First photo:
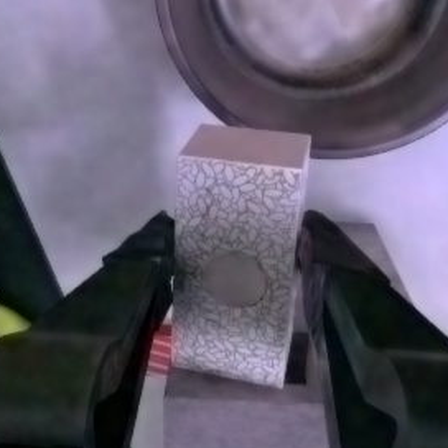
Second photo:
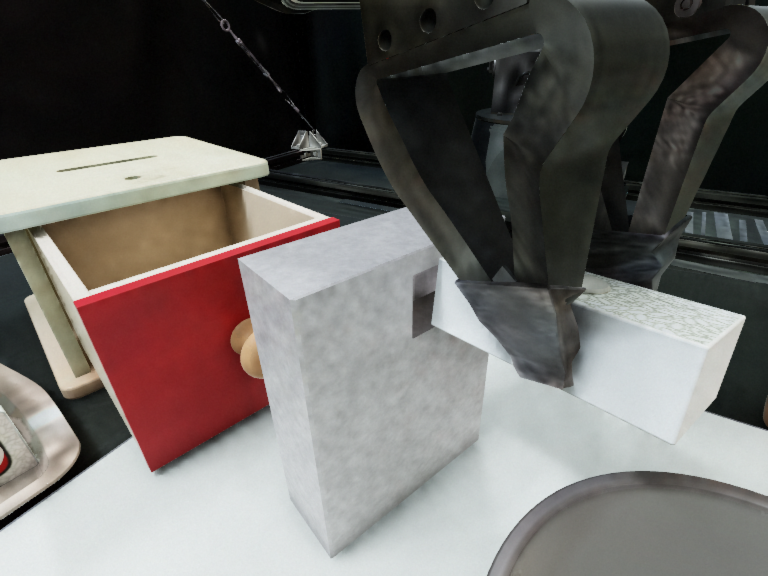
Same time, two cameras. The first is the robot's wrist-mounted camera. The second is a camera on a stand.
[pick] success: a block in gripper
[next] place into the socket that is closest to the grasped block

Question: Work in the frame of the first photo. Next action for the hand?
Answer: Swing the block's tail end 5° further from the camera, pivoting on its leading end. Twist it 12° anticlockwise, as seen from its tail end. Shift the block 7.5 mm to the right. Then push it straight in.
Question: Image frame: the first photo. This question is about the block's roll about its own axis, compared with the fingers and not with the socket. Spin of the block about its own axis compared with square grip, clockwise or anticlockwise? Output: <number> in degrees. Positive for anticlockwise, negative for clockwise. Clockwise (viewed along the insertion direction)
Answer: -11
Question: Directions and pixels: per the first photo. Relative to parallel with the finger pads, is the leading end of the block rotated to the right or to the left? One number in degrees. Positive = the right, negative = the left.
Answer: +3
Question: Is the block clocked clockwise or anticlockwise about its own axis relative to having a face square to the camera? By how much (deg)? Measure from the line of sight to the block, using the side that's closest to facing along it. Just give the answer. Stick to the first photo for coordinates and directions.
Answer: Clockwise, 11°
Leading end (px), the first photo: (233, 349)
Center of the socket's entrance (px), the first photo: (257, 354)
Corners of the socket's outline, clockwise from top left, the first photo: (203, 328), (309, 332), (318, 385), (198, 379)
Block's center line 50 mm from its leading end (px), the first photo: (238, 210)
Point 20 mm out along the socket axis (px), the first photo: (259, 299)
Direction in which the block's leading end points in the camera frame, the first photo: [-0.02, 0.93, 0.37]
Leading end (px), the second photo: (468, 284)
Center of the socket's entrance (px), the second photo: (450, 290)
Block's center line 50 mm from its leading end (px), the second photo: (619, 339)
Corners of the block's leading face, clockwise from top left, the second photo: (438, 257), (503, 248), (493, 307), (430, 324)
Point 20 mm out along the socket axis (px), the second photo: (500, 314)
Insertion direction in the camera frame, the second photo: [-0.64, -0.37, 0.68]
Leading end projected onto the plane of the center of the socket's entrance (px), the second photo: (465, 283)
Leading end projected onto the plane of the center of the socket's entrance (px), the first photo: (233, 353)
